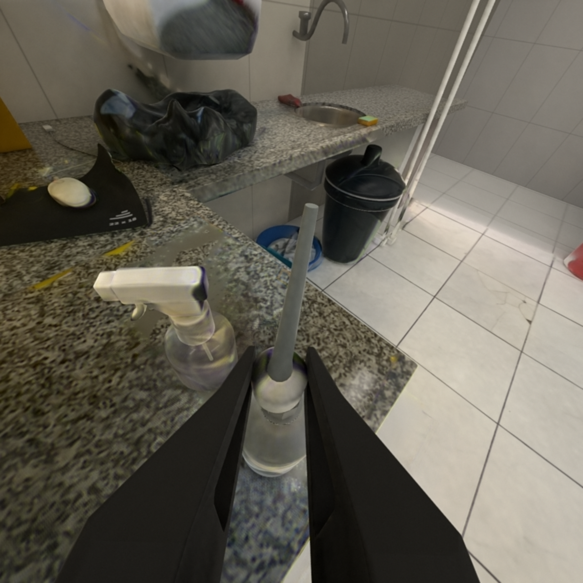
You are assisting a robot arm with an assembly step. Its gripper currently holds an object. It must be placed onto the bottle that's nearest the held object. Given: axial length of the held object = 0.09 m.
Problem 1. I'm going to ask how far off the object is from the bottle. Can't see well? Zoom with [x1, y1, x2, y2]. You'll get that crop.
[180, 260, 340, 420]
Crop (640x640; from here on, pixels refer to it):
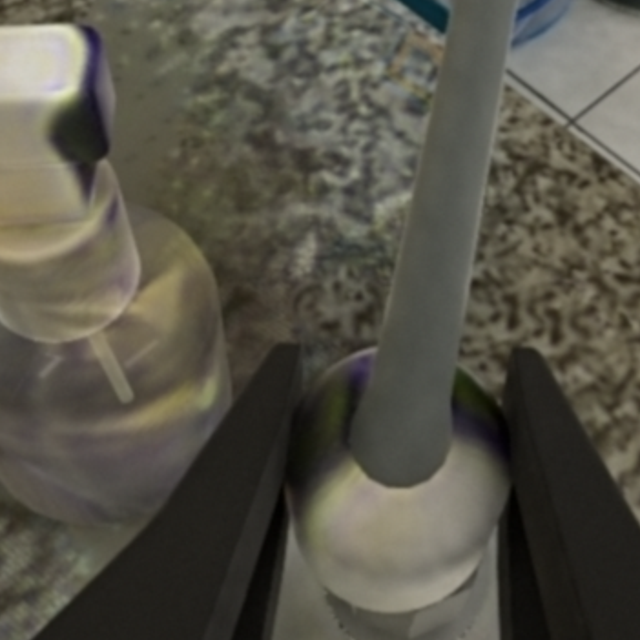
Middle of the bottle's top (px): [415, 528]
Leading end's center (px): [393, 500]
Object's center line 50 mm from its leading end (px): [414, 327]
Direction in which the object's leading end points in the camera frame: [-0.08, 0.59, 0.80]
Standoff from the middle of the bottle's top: 9.7 mm
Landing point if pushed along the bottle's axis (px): [389, 527]
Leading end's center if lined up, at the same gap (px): [421, 501]
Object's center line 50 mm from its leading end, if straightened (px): [430, 291]
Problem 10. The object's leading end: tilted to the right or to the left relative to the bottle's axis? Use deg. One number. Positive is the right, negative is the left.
1
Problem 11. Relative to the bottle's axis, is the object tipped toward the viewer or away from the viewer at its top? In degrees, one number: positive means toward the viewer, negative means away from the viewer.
4
